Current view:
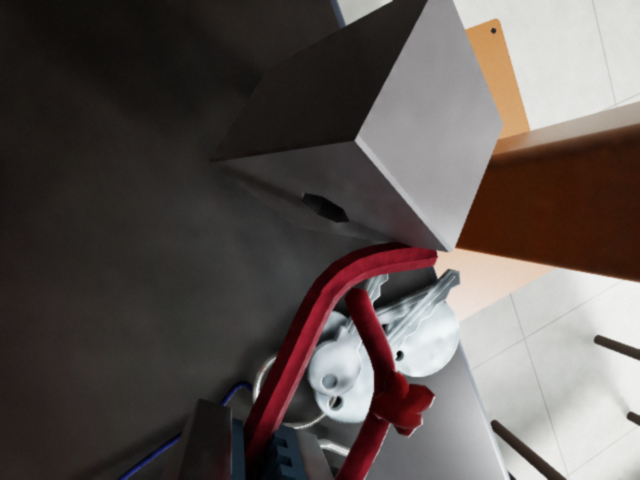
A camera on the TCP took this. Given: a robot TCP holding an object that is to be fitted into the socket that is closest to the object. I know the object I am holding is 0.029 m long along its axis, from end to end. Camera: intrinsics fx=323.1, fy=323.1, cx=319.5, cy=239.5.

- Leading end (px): (329,279)
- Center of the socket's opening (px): (324,208)
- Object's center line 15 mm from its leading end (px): (291,359)
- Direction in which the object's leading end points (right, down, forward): [0.43, -0.89, 0.14]
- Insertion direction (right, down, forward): [0.44, -0.87, 0.23]
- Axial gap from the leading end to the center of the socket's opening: 12 mm
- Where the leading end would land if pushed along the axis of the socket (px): (356,223)

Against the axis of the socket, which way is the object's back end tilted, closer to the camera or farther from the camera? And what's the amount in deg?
5 deg farther

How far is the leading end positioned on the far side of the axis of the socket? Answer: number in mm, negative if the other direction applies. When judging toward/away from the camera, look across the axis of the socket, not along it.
-1

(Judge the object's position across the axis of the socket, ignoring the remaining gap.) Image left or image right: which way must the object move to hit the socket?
Image left

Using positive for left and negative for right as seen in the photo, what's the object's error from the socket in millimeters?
-7 mm
